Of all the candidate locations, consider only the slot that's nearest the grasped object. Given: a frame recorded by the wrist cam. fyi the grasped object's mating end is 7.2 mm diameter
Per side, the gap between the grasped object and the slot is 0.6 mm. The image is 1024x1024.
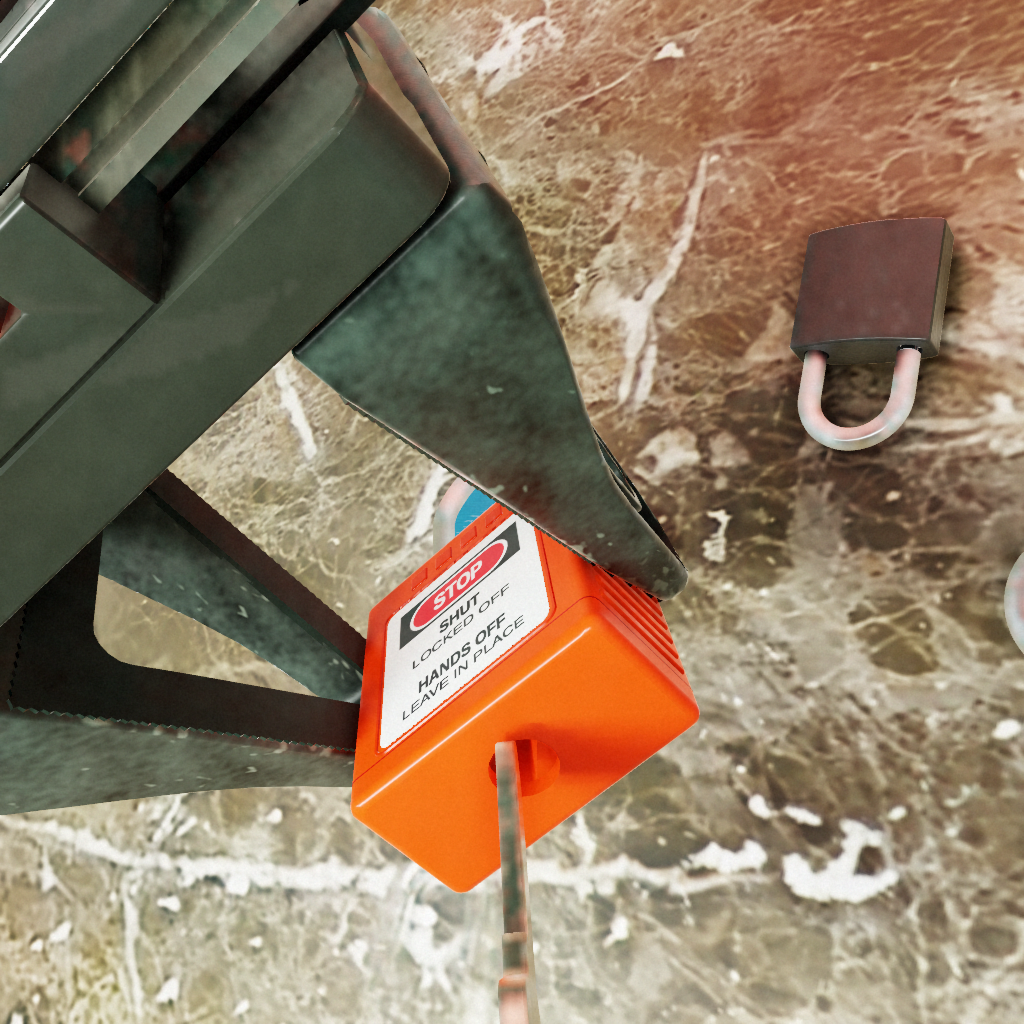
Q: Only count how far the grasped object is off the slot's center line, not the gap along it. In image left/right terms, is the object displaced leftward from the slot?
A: Yes

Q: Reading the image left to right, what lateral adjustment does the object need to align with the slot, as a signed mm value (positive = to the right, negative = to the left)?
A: +1.7 mm

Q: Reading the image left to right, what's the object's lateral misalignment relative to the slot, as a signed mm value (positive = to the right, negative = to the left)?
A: -1.7 mm

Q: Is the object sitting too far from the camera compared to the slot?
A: No

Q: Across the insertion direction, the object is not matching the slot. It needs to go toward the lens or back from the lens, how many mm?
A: Back from the lens, 3.8 mm.

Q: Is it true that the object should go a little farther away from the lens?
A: Yes

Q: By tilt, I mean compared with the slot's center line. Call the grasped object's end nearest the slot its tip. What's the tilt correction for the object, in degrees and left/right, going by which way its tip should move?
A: 2° left

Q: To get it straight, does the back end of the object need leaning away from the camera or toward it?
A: Toward the camera

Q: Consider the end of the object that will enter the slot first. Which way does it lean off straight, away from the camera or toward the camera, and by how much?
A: Toward the camera, 4°
